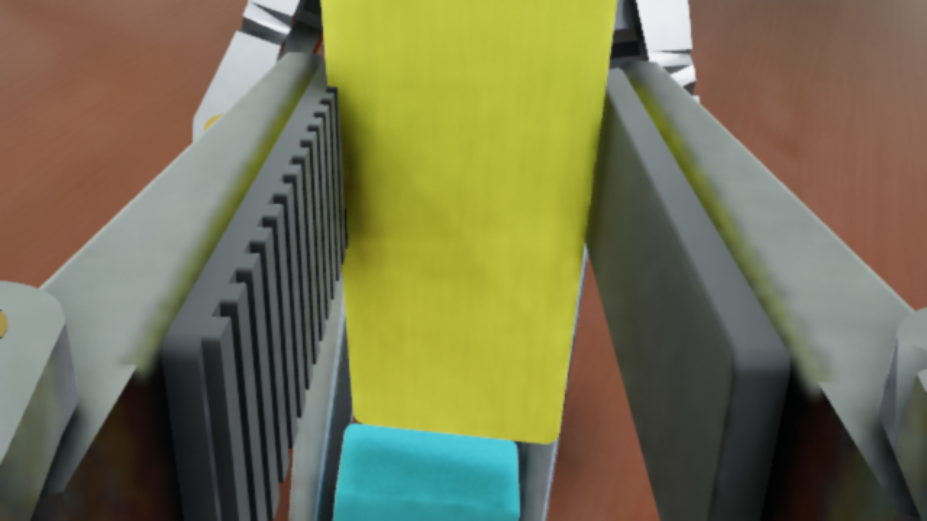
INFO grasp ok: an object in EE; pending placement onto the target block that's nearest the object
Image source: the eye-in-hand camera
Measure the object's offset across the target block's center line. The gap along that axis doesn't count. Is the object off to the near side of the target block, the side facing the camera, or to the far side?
near
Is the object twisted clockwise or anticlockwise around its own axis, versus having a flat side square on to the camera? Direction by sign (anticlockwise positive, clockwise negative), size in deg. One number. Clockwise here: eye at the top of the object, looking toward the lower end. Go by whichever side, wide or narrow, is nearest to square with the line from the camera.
-6
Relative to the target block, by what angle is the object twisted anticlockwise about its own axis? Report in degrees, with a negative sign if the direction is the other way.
-6
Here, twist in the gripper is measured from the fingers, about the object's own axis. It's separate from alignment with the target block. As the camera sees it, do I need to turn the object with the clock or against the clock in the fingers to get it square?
against
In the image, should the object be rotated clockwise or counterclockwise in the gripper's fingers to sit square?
counterclockwise
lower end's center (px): (460, 401)
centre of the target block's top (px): (430, 463)
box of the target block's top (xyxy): [336, 419, 520, 511]
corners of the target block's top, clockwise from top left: (346, 419), (517, 436), (520, 511), (336, 493)
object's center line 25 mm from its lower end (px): (464, 267)
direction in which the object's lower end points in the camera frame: [-0.02, 0.77, 0.63]
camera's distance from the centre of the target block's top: 15.1 cm
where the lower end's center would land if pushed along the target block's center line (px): (444, 477)
